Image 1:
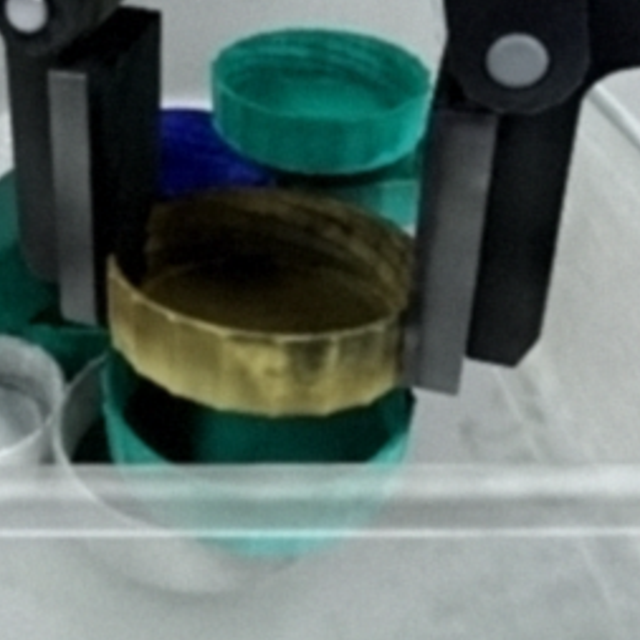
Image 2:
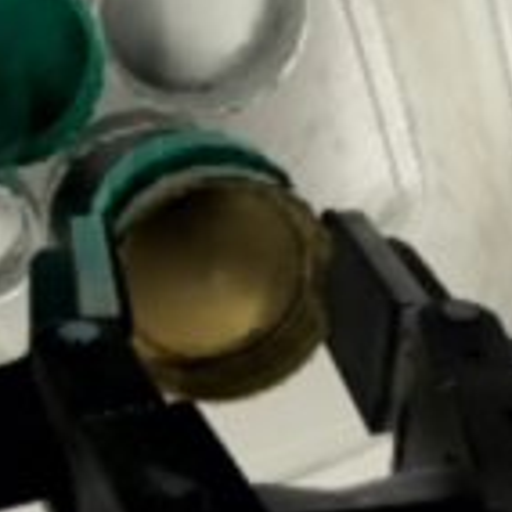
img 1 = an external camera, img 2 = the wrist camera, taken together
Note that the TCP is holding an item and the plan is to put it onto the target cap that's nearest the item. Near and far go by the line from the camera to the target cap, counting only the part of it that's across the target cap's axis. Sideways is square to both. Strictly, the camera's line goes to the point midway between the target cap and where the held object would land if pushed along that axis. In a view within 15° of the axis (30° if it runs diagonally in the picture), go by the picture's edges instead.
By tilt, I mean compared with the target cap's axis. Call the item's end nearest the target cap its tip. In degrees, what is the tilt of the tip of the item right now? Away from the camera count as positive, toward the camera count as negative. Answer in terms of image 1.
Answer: -7°

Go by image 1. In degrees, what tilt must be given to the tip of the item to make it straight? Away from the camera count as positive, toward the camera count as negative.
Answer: +7°

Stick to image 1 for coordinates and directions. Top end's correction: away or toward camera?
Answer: toward
